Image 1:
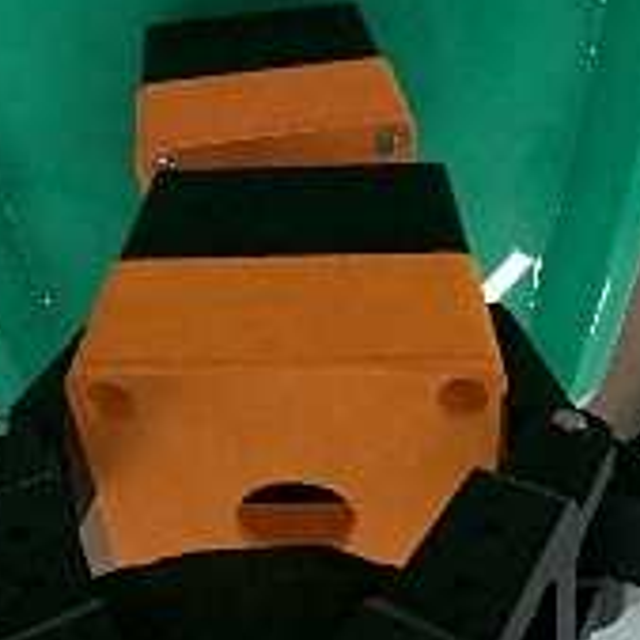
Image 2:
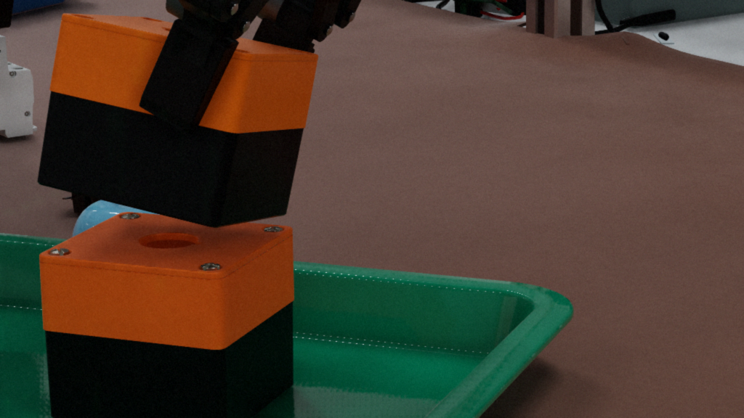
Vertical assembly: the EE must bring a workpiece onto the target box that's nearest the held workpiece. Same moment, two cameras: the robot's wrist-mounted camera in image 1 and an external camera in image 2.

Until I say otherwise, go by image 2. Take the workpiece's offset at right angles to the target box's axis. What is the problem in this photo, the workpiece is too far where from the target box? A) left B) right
A
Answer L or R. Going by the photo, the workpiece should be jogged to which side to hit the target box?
R
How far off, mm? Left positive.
0.9 mm
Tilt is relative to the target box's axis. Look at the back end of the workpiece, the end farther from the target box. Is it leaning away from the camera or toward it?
Away
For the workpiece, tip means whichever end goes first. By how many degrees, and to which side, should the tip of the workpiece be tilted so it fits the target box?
12° to the right
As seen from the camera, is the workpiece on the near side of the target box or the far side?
near
